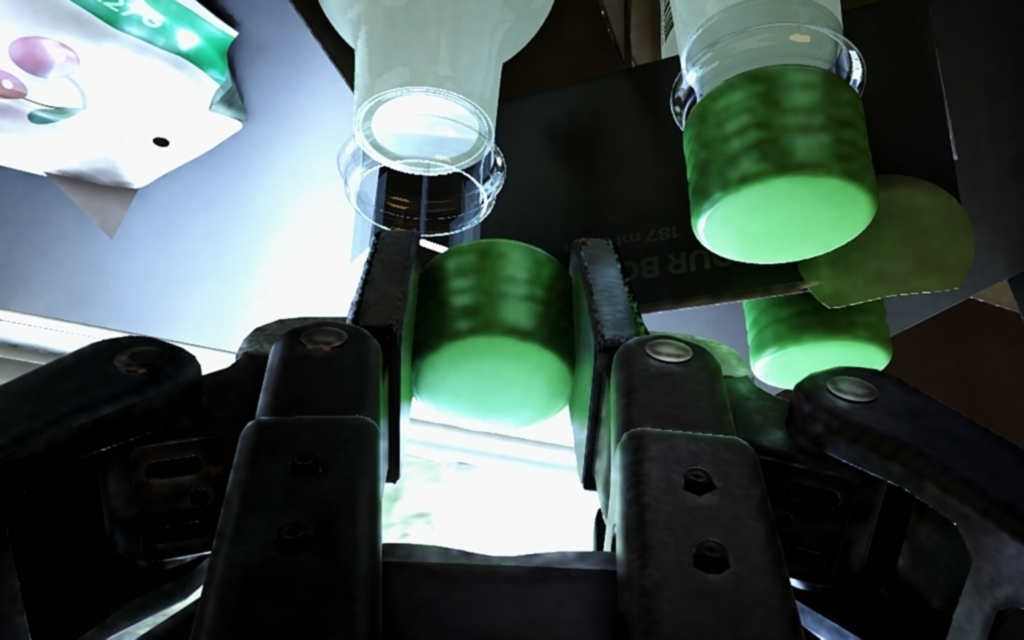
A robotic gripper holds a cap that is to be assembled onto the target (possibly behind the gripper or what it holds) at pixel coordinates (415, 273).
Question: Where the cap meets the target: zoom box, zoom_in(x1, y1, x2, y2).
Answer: zoom_in(280, 60, 820, 600)
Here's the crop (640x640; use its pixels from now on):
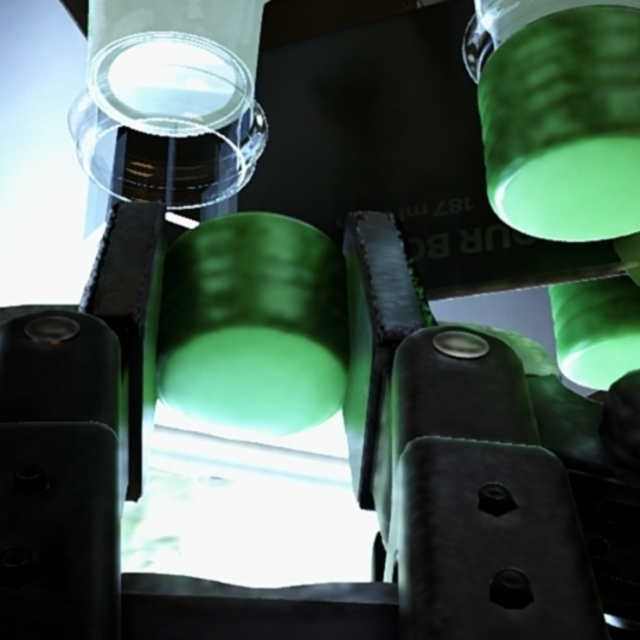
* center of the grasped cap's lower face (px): (255, 278)
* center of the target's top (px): (160, 252)
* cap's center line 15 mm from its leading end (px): (252, 369)
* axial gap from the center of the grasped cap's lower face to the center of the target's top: 4.8 mm
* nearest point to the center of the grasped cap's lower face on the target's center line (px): (158, 284)
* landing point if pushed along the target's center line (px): (255, 246)
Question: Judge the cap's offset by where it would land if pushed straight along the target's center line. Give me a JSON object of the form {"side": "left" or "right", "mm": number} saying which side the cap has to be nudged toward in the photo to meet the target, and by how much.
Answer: {"side": "left", "mm": 12.7}
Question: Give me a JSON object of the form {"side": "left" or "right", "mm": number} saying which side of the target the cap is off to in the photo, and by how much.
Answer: {"side": "right", "mm": 12.7}
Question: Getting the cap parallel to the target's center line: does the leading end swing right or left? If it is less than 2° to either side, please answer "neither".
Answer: neither
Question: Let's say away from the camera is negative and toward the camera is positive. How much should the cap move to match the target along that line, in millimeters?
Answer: -2.8 mm
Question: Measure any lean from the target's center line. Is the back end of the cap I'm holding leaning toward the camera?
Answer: Yes.
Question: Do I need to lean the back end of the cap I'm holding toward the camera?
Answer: No.
